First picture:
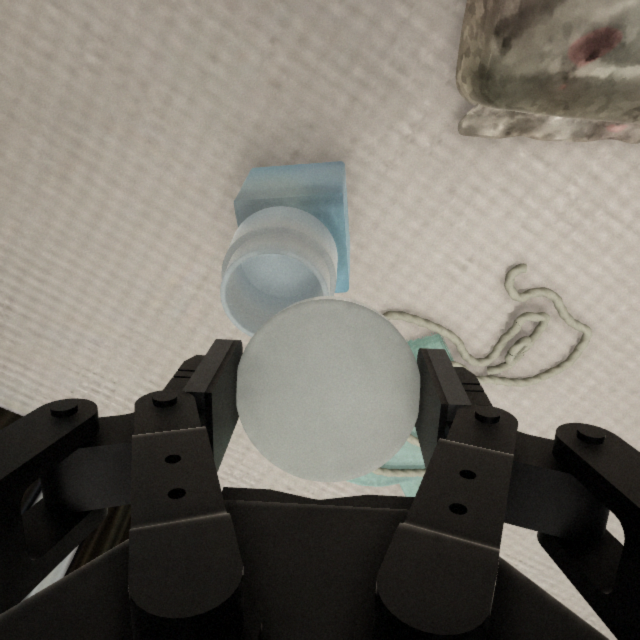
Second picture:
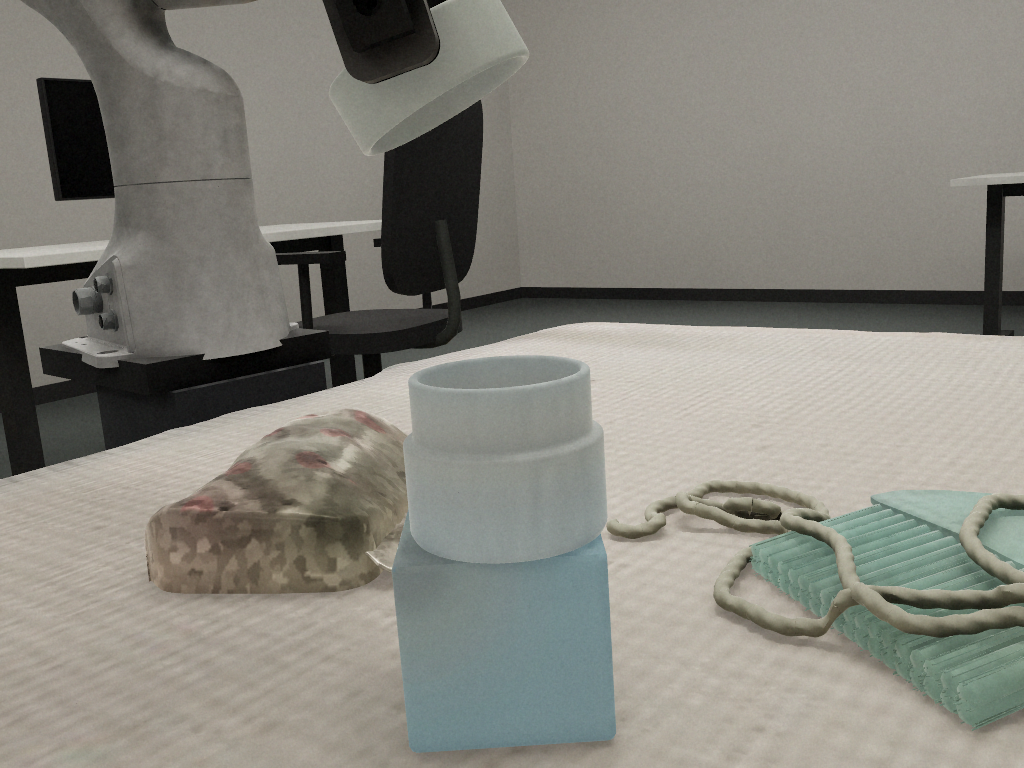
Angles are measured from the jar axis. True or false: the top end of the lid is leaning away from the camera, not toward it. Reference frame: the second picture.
True
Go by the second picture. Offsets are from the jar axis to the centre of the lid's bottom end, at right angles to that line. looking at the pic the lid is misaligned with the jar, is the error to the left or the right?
to the left
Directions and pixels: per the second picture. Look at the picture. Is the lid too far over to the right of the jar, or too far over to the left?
left
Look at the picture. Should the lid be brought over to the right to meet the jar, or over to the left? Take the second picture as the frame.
right
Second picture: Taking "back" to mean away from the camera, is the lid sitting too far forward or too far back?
too far back
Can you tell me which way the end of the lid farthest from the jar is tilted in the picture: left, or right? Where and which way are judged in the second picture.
Left
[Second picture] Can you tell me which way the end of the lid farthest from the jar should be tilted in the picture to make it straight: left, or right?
Right
